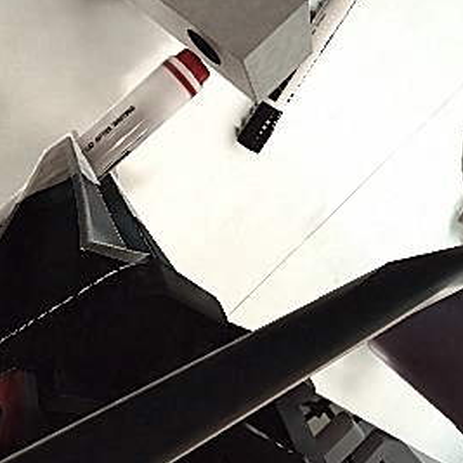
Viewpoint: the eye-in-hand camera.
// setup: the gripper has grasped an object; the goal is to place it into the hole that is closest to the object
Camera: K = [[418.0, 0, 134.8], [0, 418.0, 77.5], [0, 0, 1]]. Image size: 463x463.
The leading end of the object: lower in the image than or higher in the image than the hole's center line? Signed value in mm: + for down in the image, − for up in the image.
2.4

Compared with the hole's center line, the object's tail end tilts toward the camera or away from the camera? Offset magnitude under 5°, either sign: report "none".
none

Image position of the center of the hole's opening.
[203, 47]

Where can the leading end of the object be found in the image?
[198, 61]

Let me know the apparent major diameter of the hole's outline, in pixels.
48 px

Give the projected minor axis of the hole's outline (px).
11 px

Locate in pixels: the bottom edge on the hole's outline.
[220, 64]

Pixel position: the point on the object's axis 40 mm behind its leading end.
[107, 143]

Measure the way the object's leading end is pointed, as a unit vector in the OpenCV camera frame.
[0.75, -0.66, 0.04]

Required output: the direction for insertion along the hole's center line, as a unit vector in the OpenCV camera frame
[0.73, -0.68, 0.05]

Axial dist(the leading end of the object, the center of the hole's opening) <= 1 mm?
no

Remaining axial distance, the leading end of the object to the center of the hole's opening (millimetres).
5.0 mm

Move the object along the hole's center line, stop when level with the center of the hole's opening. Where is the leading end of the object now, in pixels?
[209, 51]

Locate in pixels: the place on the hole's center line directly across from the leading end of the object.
[192, 57]
